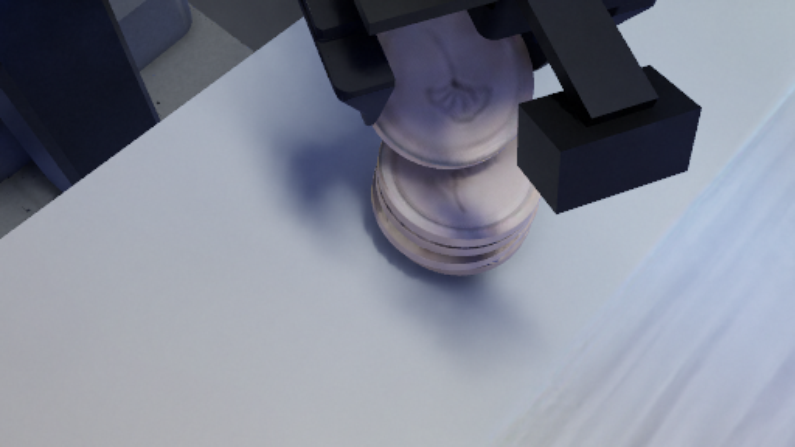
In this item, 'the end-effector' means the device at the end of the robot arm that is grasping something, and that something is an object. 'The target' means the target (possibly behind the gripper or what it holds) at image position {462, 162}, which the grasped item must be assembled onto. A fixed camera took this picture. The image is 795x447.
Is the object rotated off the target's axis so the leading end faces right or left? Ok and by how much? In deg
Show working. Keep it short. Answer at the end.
Leading end at (445, 82)
10 mm back along its center line: (450, 77)
If it were straight, that would be at (447, 69)
The difference has a component of 4.6 px right
At about 2.28 px/mm, that's 4.6 / 2.28 = 2.0 mm
Its top leans asin(2.0 / 10) = 12° that way, so its leading end points left
Answer: Left, 12°

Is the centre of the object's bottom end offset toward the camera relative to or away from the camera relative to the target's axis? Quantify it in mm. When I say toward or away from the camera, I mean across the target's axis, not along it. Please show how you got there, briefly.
Leading end at (445, 82), target at (462, 162)
Gap along the axis ≈ 23.9 mm
Pushed straight on, it lands at (439, 112)
Its miss has a component of 44.7 px away from the camera
Scale that way ≈ 1.79 px/mm
Offset = 44.7 / 1.79 = 25.0 mm
Answer: Away, 25.0 mm

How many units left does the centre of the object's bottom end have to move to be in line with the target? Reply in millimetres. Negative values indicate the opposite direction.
-15.6

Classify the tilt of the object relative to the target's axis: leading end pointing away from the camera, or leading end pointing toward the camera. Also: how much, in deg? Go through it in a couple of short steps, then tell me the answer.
Leading end at (445, 82)
10 mm back along its center line: (450, 77)
If it were straight, that would be at (447, 69)
The difference has a component of 6.2 px toward the camera
At about 1.85 px/mm, that's 6.2 / 1.85 = 3.4 mm
Its top leans asin(3.4 / 10) = 20° that way, so its leading end points away from the camera
Answer: Away, 20°
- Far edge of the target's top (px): (476, 94)
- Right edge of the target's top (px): (546, 180)
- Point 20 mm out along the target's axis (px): (468, 140)
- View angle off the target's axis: 31°
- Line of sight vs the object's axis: 19°
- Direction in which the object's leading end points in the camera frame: [-0.17, 0.06, 0.98]
